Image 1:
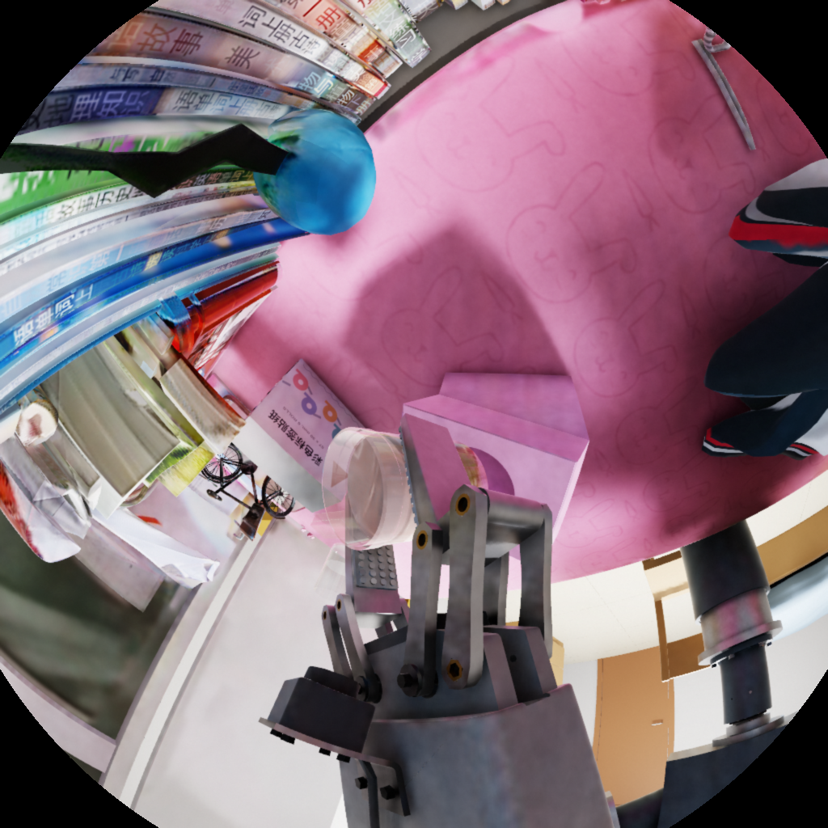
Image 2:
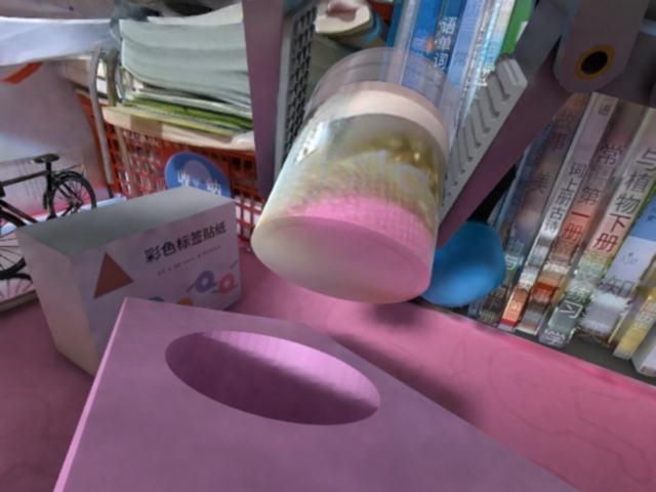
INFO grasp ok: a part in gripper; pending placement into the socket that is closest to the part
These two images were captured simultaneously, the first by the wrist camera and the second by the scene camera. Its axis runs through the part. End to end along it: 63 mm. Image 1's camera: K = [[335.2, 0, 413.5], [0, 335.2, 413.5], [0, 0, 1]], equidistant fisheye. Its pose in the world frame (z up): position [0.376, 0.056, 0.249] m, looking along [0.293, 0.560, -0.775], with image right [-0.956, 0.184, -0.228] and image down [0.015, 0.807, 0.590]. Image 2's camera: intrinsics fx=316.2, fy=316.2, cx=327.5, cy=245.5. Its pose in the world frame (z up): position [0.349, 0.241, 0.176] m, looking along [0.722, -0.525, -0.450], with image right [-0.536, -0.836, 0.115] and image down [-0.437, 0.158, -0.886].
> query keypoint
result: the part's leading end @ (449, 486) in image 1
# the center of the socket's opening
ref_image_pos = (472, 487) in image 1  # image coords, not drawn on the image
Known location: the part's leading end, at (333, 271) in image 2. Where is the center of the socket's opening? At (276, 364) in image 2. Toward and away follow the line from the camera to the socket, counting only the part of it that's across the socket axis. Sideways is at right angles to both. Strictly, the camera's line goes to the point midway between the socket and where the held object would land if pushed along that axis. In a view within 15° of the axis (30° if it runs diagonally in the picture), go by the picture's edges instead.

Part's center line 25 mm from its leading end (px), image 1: (415, 487)
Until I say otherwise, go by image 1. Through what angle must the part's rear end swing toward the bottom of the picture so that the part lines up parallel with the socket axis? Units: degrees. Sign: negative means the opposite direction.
+21.6
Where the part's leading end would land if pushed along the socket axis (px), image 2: (311, 364)
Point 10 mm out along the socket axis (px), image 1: (464, 493)
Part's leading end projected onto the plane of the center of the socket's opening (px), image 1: (472, 470)
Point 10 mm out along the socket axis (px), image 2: (285, 326)
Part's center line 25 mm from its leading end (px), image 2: (354, 202)
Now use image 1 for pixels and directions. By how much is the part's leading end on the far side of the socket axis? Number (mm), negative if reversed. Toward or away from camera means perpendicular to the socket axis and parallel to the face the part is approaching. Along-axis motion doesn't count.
-8.0
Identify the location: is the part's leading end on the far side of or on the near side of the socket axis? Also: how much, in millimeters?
8.0 mm to the near side
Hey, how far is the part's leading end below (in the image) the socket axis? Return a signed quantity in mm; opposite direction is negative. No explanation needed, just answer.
-8.4
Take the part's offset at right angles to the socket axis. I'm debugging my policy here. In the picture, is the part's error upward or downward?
Upward
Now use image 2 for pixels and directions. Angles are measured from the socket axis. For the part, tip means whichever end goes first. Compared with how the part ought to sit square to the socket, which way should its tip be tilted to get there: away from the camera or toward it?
Away from the camera
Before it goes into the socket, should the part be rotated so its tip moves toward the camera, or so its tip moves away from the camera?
It should be rotated so its tip moves away from the camera.
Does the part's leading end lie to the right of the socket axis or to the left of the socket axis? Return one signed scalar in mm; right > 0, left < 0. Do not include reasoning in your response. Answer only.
+9.1
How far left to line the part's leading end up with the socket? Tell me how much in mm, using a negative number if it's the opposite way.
+9.1
